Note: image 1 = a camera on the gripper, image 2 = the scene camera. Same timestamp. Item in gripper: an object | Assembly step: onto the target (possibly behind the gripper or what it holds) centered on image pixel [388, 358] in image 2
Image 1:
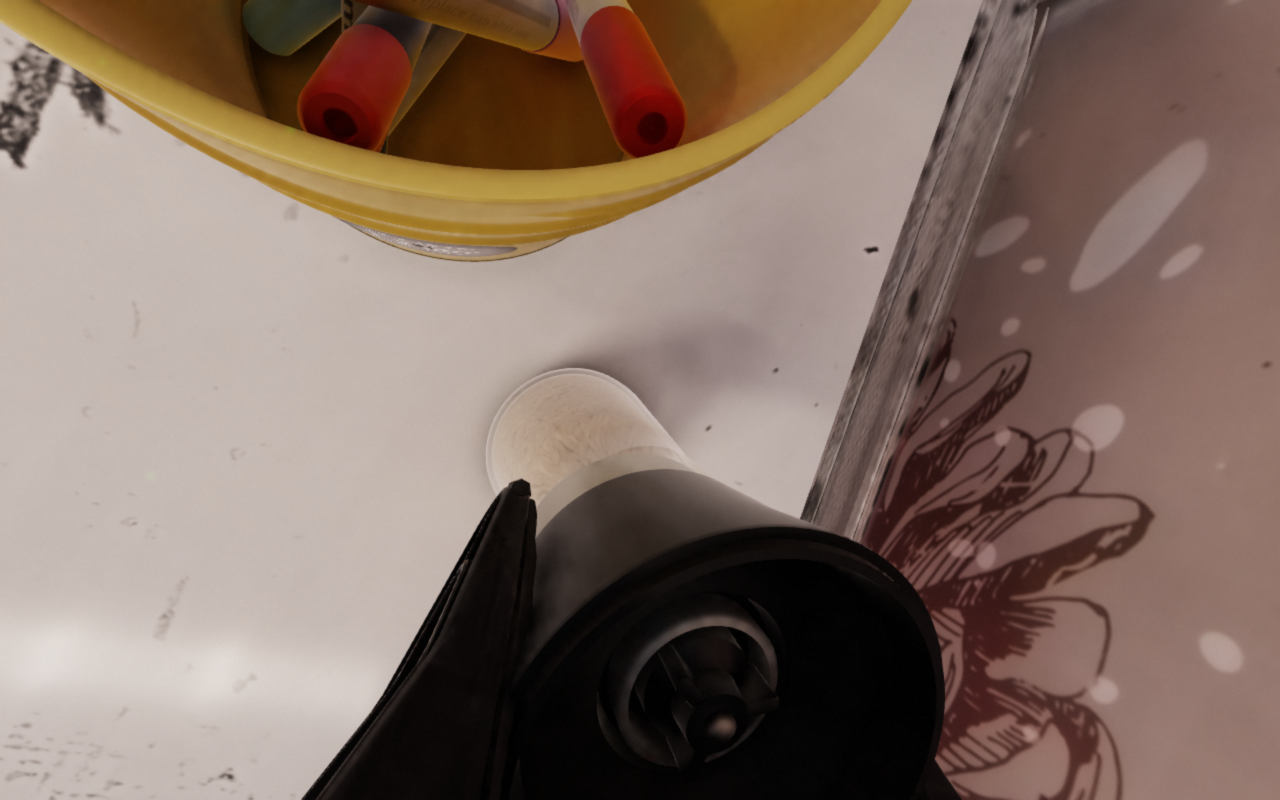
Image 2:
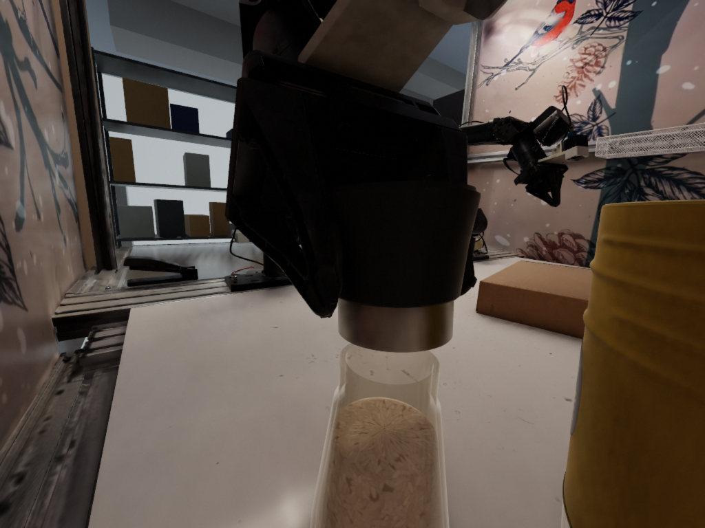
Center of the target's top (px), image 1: (642, 530)
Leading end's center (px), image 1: (627, 558)
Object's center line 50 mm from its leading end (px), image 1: (724, 736)
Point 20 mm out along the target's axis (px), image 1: (673, 565)
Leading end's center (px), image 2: (393, 329)
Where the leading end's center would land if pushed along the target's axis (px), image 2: (392, 350)
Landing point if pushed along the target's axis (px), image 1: (615, 541)

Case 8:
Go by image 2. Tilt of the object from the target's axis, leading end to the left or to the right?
Right

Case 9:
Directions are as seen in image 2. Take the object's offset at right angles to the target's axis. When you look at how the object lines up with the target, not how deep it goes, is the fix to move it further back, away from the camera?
No

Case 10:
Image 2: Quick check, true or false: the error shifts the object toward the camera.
False

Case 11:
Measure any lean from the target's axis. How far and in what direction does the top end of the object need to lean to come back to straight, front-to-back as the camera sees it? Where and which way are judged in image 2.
4° toward the camera

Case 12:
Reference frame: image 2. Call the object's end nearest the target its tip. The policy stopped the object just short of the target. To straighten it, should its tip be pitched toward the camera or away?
Its tip should be pitched away from the camera.

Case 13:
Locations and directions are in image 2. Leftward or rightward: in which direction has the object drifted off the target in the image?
Rightward

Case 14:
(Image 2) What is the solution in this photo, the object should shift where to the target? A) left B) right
A
